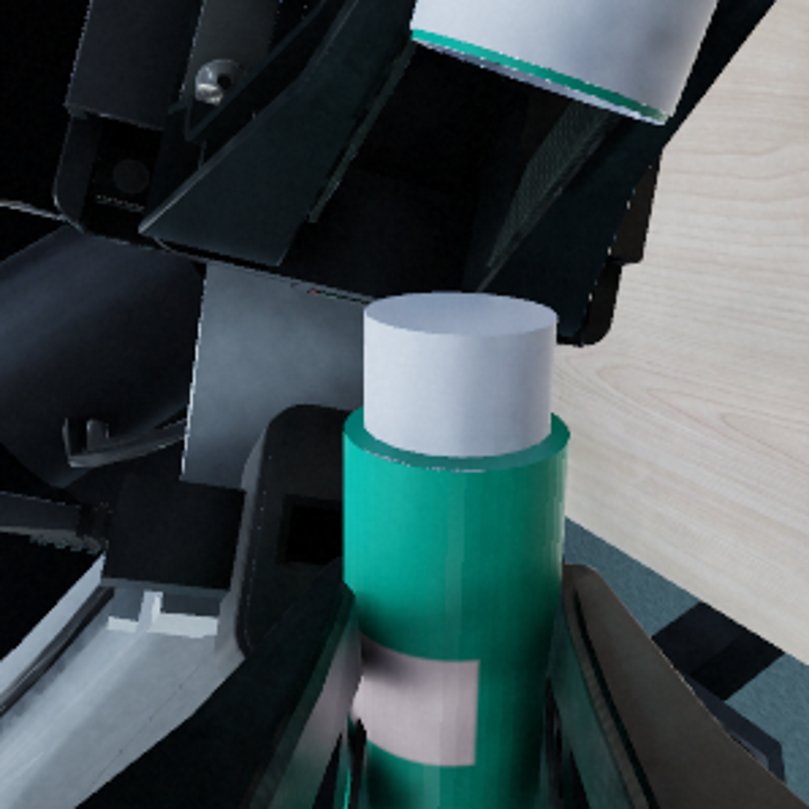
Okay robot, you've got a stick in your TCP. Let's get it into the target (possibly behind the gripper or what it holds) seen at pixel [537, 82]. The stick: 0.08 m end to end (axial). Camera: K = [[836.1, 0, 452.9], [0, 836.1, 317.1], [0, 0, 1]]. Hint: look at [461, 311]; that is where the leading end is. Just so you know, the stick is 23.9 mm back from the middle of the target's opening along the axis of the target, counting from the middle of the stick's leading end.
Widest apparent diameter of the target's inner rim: 235 px
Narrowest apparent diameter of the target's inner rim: 8 px
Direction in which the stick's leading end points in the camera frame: [0.03, -0.97, -0.23]
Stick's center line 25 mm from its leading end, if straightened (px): [390, 517]
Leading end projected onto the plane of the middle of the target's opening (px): [539, 84]
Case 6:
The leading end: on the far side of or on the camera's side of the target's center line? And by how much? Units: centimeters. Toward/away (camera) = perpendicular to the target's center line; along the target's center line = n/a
Can't tell exactly from this view: probably between 2.20 cm to the camera's side and 0.80 cm to the far side. I'd look again from closer, or from another side.
